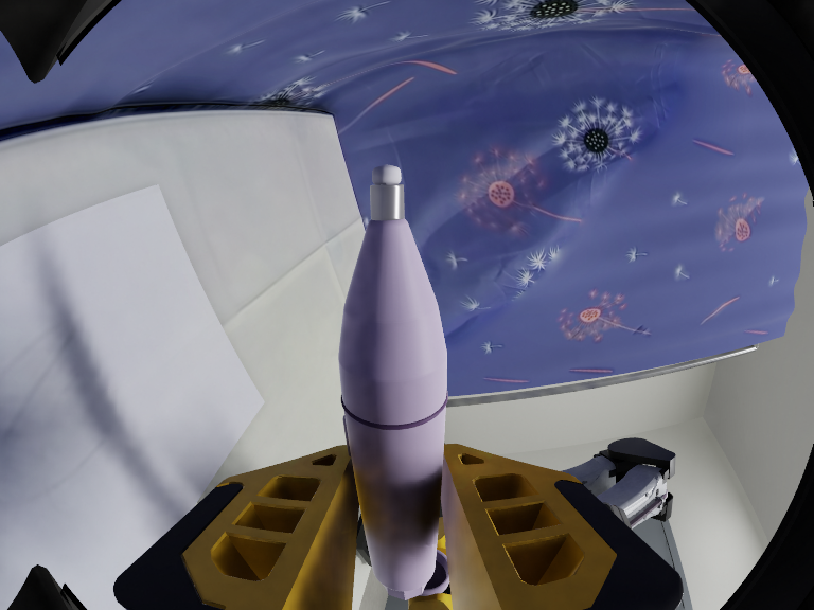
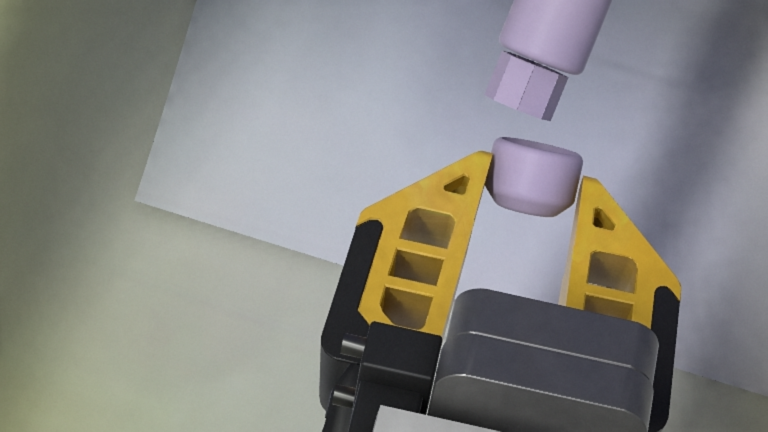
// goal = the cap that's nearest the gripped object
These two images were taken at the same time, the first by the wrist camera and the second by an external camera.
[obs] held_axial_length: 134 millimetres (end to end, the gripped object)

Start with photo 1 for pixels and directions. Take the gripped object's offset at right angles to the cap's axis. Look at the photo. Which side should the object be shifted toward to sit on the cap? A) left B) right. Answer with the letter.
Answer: B

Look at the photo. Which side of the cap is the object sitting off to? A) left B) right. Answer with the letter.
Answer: A

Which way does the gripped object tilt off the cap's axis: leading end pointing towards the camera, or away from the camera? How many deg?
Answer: towards, 9.7 deg

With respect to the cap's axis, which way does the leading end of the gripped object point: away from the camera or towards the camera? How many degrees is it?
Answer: towards, 9.7 deg
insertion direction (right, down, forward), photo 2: [-0.21, 0.97, 0.12]
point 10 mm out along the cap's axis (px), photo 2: (548, 104)
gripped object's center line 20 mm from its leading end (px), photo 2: (549, 29)
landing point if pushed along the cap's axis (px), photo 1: (405, 585)
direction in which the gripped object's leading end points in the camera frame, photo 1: [0.02, 0.94, 0.35]
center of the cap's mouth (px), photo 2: (539, 146)

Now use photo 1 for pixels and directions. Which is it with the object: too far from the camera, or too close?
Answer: Too close to the camera, 7.4 mm.
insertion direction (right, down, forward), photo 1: [0.02, 0.87, 0.50]
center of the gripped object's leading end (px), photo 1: (404, 581)
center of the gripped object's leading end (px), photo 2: (517, 108)
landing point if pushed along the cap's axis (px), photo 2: (511, 137)
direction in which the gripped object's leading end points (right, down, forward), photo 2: [-0.37, 0.92, 0.12]

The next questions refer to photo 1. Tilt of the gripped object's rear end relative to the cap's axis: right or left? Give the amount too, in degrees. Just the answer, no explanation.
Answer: left, 0.5 deg
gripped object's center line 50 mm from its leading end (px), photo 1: (400, 508)
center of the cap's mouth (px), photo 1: (425, 569)
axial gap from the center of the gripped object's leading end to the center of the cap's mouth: 7.0 mm
